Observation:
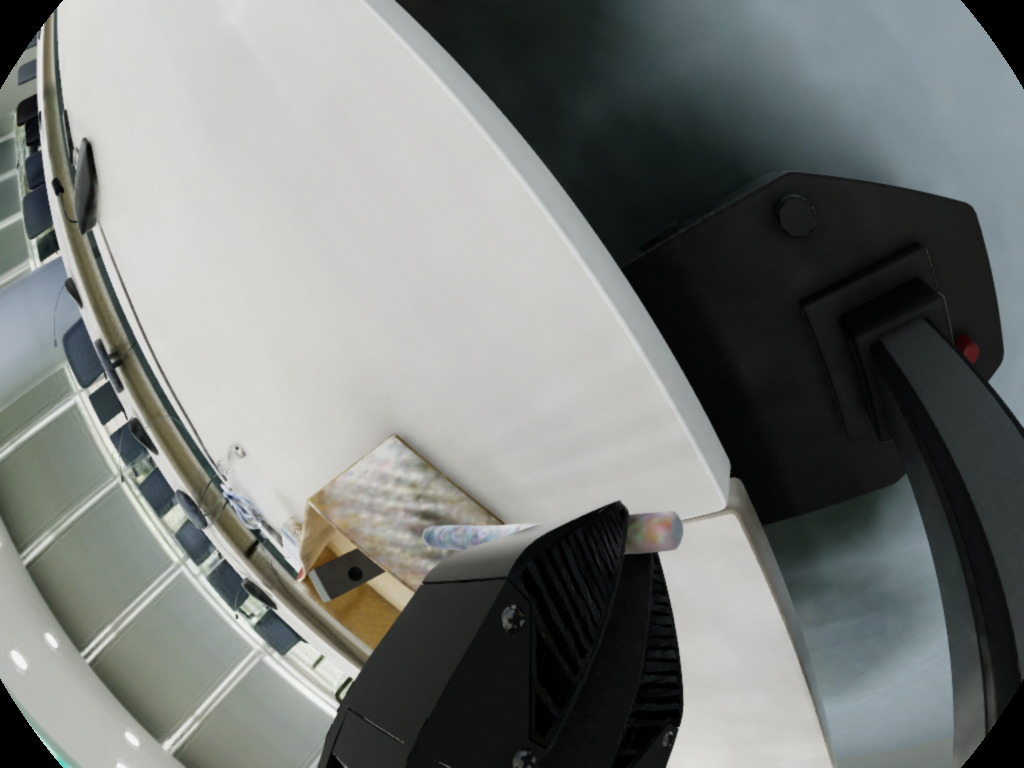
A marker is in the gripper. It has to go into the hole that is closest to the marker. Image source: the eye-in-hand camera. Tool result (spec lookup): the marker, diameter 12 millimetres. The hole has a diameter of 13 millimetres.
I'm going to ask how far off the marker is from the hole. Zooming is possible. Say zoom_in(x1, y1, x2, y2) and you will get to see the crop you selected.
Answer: zoom_in(320, 480, 480, 640)
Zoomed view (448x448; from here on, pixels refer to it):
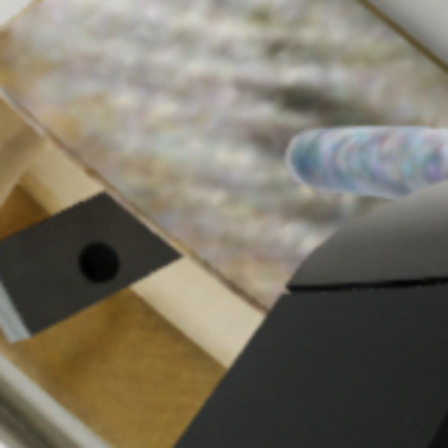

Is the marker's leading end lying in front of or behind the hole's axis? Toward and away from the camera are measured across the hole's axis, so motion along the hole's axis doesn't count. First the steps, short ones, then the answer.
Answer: Leading end at [309, 158], hole at [99, 262]
Gap along the axis ≈ 153.6 mm
Pushed straight in, it lands at [117, 256]
Its miss has a component of 19.3 px away from the viewer
Scale that way ≈ 3.05 px/mm
Offset = 19.3 / 3.05 = 6.3 mm
=> Behind

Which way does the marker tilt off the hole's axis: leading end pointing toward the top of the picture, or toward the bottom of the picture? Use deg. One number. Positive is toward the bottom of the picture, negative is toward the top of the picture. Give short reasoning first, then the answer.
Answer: Leading end at [309, 158]
30 mm back along its center line: [381, 161]
If it were straight, that would be at [378, 121]
The difference has a component of 36.9 px toward the bottom of the picture
At about 5.95 px/mm, that's 36.9 / 5.95 = 6.2 mm
Its back end leans asin(6.2 / 30) = 12° that way, so its leading end points toward the top of the picture
=> -12

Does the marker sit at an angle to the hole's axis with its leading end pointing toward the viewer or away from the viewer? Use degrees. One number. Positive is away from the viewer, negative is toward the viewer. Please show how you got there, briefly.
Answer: Leading end at [309, 158]
30 mm back along its center line: [381, 161]
If it were straight, that would be at [378, 121]
The difference has a component of 14.6 px toward the viewer
At about 5.15 px/mm, that's 14.6 / 5.15 = 2.8 mm
Its back end leans asin(2.8 / 30) = 5° that way, so its leading end points away from the viewer
=> +5

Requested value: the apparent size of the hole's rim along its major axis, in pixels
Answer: 43

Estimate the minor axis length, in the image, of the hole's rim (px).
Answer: 39

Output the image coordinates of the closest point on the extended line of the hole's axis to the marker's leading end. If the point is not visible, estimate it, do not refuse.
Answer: [281, 169]
